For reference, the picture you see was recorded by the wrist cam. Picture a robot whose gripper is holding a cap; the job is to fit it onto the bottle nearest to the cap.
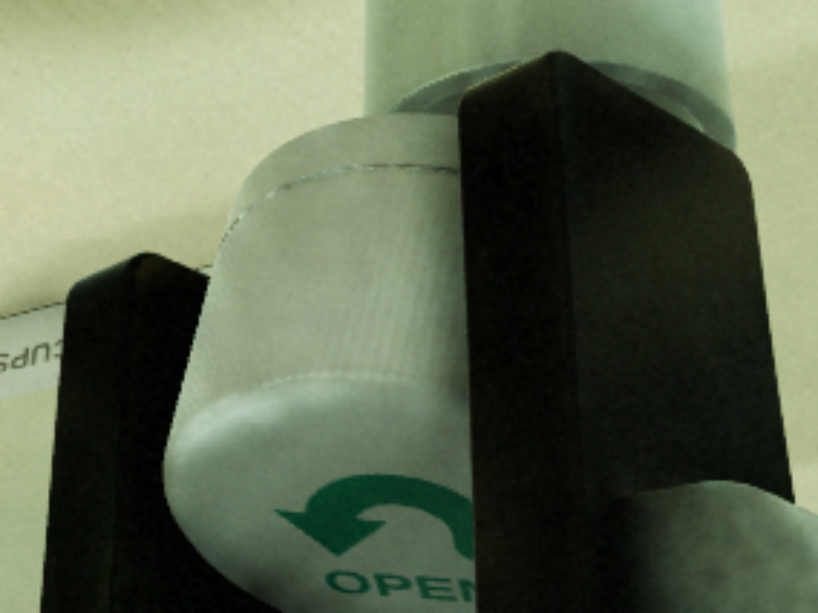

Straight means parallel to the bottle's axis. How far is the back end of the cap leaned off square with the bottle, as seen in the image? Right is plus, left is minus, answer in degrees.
-9°

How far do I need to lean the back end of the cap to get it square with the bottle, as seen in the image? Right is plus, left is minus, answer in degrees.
9°

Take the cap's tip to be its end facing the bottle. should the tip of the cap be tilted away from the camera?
no

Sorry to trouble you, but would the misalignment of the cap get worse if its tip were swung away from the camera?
Yes

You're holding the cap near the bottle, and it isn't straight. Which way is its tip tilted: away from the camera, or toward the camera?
away

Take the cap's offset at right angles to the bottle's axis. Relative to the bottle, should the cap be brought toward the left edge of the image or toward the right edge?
It should be brought toward the right edge.

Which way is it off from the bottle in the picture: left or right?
Left

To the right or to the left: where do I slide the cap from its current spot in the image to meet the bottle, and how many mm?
To the right, 7 mm

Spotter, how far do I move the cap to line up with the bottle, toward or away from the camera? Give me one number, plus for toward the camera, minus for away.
+5 mm

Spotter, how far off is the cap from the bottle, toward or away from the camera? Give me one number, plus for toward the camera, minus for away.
-5 mm
